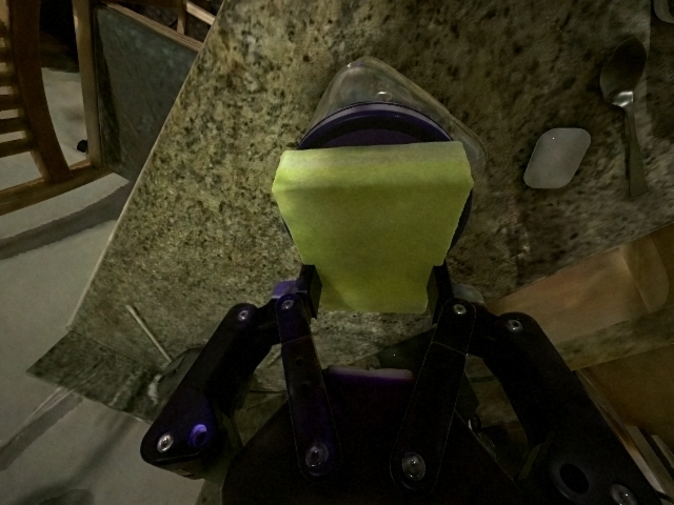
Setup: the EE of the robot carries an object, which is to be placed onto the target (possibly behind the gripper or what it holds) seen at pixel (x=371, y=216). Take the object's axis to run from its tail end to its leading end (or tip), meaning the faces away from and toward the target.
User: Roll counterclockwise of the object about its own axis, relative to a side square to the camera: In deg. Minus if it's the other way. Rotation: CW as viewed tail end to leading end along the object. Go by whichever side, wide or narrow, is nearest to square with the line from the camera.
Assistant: 2
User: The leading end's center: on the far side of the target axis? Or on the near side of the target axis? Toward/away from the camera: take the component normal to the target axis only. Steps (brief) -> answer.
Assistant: Leading end at [371, 236], target at [371, 216]
Gap along the axis ≈ 19.9 mm
Pushed straight on, it lands at [372, 218]
Its miss has a component of 2.1 px to the far side
Scale that way ≈ 1.45 px/mm
Offset = 2.1 / 1.45 = 1.4 mm
Answer: Far side
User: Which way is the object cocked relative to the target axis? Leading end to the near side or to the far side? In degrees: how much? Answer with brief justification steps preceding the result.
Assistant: If it were straight, the object would be seen about 34° from end-on
It's seen about 53° from end-on
Its tail end leans 53 - 34 = 19° to the far side, so its leading end points to the near side
Answer: 19° to the near side
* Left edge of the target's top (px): [280, 214]
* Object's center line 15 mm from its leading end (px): [370, 259]
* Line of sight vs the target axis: 29°
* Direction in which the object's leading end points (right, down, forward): [0.08, -0.83, 0.55]
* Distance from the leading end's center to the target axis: 1.5 mm
